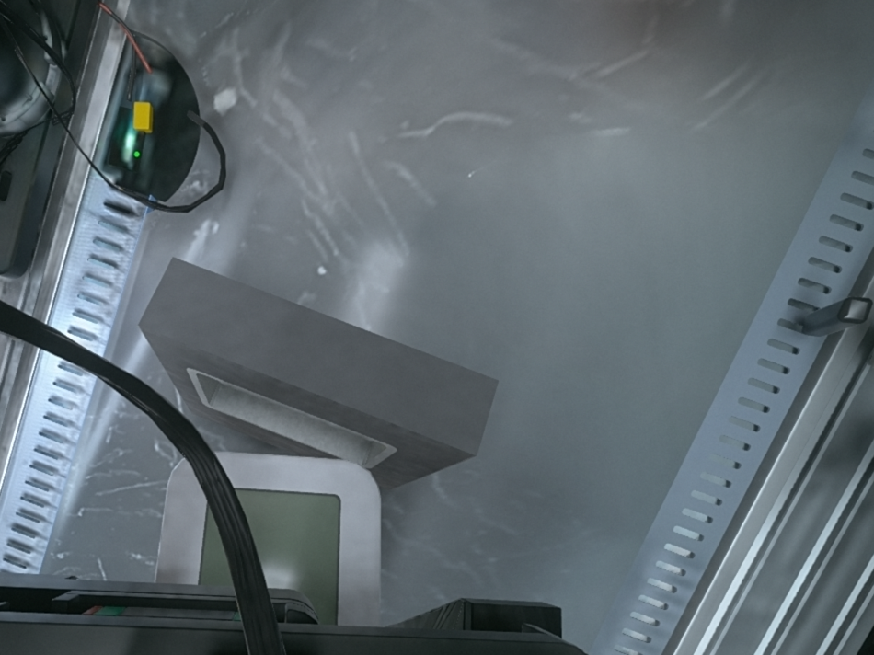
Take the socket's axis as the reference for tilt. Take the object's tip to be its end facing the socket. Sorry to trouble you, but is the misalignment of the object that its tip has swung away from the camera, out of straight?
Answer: Yes

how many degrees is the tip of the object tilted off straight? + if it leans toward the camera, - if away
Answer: -4°

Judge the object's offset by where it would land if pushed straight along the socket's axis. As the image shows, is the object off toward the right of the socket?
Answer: Yes

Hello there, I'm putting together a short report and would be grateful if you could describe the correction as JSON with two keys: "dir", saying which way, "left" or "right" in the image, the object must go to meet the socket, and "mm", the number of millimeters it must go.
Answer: {"dir": "left", "mm": 2}

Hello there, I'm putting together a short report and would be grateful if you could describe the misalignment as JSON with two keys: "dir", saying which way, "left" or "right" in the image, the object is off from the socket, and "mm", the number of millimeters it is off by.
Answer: {"dir": "right", "mm": 2}

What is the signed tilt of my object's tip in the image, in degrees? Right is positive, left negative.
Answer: -17°

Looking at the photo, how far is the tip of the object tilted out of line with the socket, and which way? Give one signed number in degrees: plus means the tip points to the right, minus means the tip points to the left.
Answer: -17°
